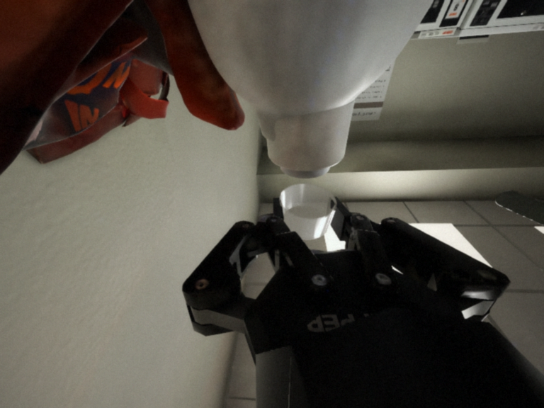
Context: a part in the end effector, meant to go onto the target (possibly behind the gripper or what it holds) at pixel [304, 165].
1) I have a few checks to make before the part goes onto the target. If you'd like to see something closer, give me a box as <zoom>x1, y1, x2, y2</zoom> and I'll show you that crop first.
<zoom>270, 120, 390, 240</zoom>
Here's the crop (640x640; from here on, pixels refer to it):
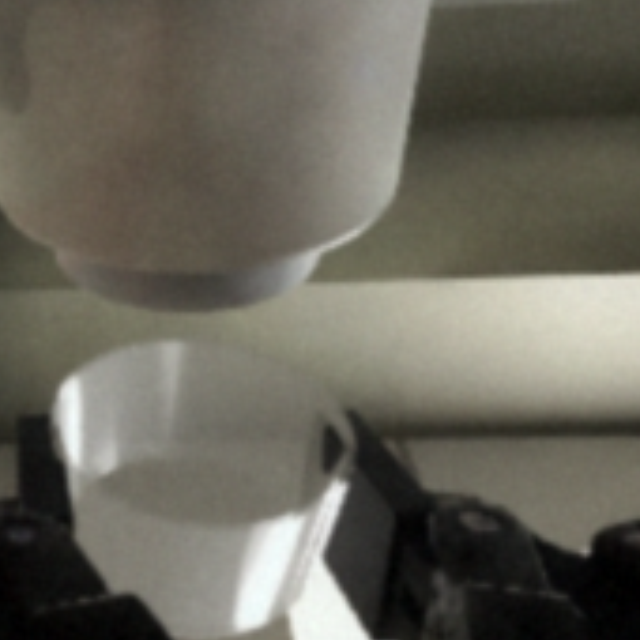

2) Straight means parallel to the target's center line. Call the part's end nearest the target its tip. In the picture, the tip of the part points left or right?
right

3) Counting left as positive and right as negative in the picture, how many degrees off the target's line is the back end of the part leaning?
3.7°

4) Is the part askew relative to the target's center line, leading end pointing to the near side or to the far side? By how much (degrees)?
1.0° to the near side

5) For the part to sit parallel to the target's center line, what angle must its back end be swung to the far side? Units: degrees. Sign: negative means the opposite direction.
-1.0

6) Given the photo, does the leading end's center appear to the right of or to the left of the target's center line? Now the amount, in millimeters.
3.9 mm right

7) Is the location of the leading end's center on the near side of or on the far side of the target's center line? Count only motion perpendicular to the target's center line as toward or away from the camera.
near side

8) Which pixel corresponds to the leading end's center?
x=200, y=422

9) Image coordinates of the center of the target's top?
x=184, y=245

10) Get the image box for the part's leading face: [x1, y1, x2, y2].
[51, 337, 355, 529]

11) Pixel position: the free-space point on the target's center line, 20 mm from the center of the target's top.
x=179, y=353

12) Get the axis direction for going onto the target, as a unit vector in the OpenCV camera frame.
[-0.06, -0.77, -0.63]

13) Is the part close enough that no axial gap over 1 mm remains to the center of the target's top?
no

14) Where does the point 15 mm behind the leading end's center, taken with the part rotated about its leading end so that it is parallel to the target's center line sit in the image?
x=196, y=495

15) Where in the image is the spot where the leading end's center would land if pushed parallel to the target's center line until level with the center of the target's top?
x=208, y=306
